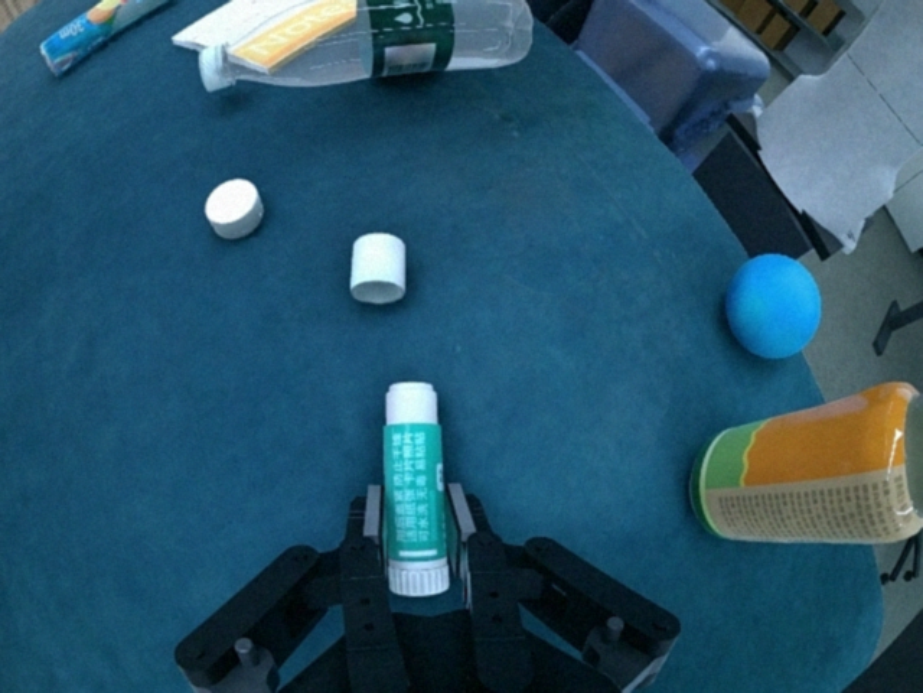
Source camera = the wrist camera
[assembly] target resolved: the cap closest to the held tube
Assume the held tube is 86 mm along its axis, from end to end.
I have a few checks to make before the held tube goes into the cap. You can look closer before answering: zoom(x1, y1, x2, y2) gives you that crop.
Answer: zoom(170, 220, 610, 660)
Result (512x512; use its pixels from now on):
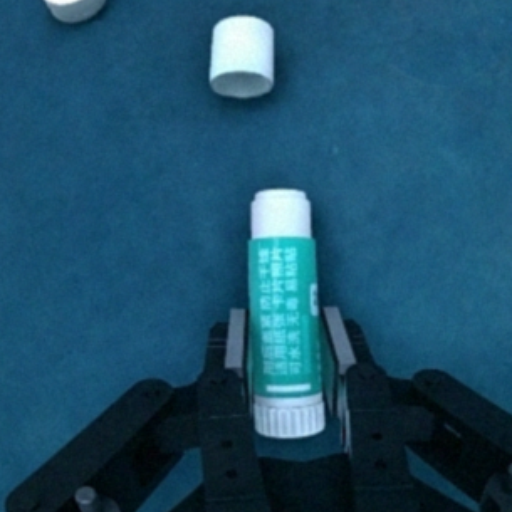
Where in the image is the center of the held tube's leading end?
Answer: [280, 194]
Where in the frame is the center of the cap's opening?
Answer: [241, 85]
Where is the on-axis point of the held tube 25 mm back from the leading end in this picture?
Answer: [282, 263]
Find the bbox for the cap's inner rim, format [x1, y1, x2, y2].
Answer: [214, 73, 268, 96]
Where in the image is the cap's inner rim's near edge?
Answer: [240, 73]
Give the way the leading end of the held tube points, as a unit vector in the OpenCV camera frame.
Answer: [-0.05, -0.95, 0.30]
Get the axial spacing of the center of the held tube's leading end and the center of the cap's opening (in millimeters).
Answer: 43.9
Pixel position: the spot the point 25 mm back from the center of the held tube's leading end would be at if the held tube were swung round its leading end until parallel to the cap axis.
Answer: [282, 262]
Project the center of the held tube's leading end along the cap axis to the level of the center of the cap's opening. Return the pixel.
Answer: [279, 85]
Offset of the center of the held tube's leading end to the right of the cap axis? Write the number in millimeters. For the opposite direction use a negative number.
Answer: 15.0
